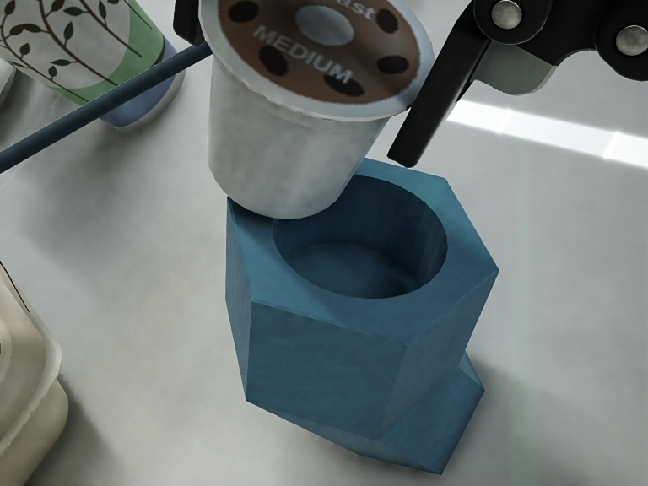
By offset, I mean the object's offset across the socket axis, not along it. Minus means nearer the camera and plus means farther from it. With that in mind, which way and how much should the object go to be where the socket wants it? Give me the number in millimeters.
-14.6 mm
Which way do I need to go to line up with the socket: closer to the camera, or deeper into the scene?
Closer to the camera.
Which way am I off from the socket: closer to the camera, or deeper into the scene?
Deeper into the scene.
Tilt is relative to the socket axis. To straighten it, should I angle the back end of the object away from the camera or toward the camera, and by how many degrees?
Away from the camera, 9 degrees
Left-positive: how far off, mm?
23.7 mm
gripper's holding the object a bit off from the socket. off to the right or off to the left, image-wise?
to the left
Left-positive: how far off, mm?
23.7 mm
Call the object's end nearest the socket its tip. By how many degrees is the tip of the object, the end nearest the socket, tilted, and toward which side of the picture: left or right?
10° to the left
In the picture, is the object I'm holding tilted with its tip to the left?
Yes
